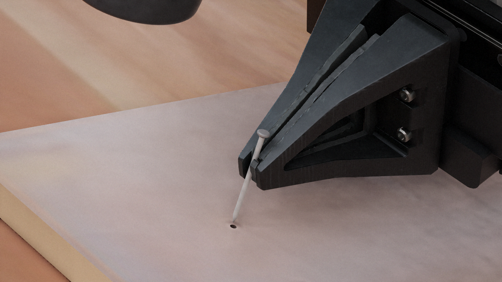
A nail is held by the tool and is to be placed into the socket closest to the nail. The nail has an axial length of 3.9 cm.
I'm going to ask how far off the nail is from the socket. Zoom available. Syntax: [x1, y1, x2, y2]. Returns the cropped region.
[210, 140, 310, 240]
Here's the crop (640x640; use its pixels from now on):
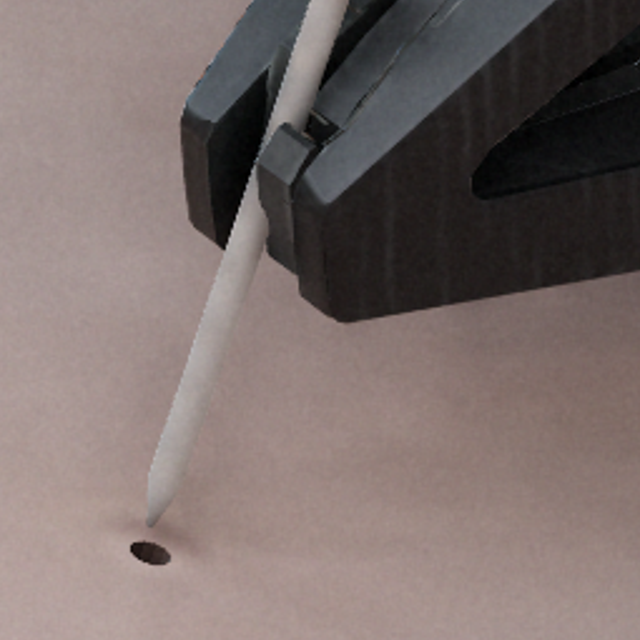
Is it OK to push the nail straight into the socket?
No. Move the nail 0.5 mm right and 2.2 mm towards the camera. Then slide it straight in.
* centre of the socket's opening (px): x=150, y=553
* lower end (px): x=150, y=525
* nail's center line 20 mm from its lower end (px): x=250, y=230
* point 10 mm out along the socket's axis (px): x=199, y=405
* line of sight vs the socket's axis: 61°
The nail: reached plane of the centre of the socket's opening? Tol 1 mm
yes
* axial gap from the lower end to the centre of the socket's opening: 0.5 mm
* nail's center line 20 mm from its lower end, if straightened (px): x=248, y=227
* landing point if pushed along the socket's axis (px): x=147, y=532
